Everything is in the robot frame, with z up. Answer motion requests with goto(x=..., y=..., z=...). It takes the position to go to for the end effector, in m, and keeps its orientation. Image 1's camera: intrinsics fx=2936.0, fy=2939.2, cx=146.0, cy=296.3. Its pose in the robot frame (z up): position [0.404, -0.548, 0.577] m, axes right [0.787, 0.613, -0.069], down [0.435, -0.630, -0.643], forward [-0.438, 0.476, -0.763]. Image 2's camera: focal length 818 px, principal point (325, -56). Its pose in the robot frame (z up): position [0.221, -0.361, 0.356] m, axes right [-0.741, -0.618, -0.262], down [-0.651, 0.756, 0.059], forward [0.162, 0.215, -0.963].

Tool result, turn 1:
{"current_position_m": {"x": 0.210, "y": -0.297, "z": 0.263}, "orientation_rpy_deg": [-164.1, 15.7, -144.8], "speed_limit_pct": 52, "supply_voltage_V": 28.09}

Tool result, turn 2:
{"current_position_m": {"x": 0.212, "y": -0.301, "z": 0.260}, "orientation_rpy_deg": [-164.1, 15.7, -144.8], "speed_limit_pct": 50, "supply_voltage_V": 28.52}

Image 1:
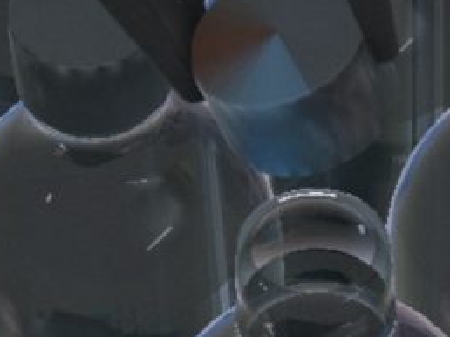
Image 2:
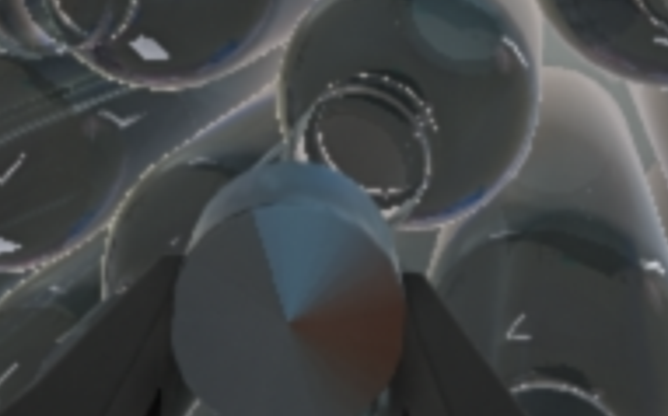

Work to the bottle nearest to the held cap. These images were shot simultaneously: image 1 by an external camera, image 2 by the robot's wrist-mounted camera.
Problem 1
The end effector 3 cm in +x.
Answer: goto(x=0.242, y=-0.301, z=0.260)
